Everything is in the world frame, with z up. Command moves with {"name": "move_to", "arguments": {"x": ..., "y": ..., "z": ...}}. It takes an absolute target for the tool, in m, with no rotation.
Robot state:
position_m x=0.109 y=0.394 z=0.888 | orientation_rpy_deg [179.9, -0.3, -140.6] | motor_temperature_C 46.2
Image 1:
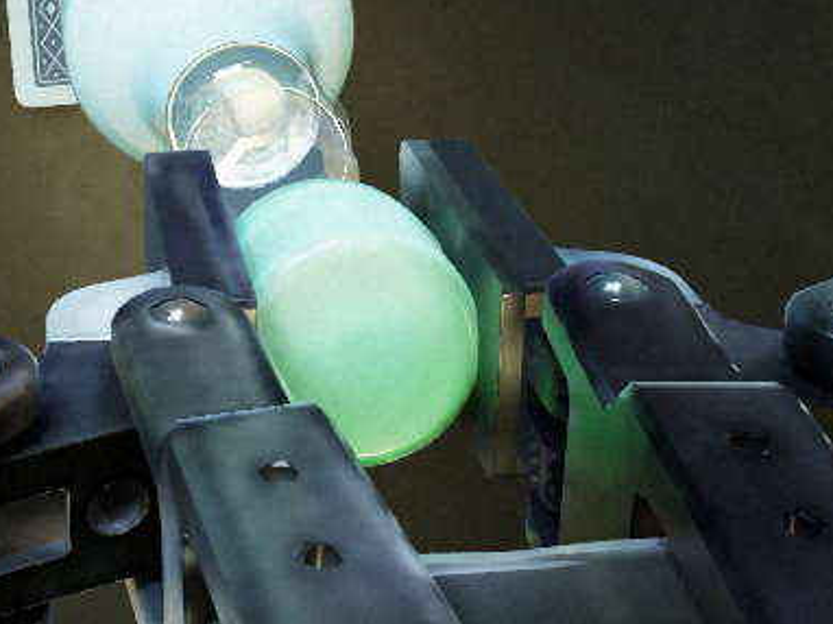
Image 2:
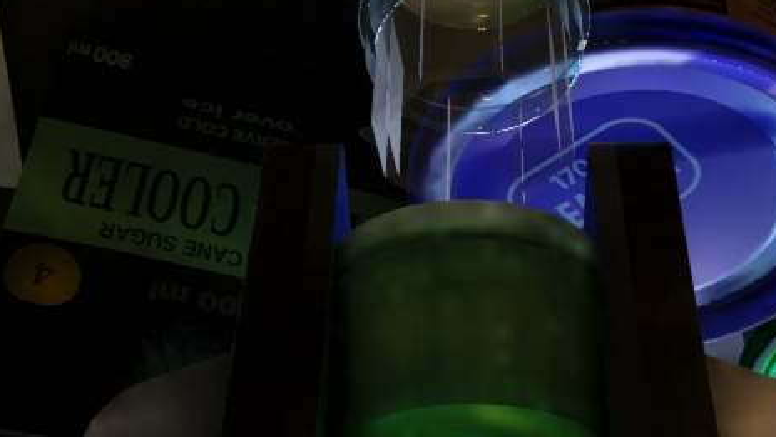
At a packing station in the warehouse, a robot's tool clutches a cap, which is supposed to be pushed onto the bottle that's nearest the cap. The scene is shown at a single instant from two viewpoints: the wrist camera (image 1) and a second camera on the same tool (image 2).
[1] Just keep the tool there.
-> {"name": "move_to", "arguments": {"x": 0.109, "y": 0.394, "z": 0.888}}
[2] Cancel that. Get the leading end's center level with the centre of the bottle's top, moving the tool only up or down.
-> {"name": "move_to", "arguments": {"x": 0.109, "y": 0.394, "z": 0.868}}
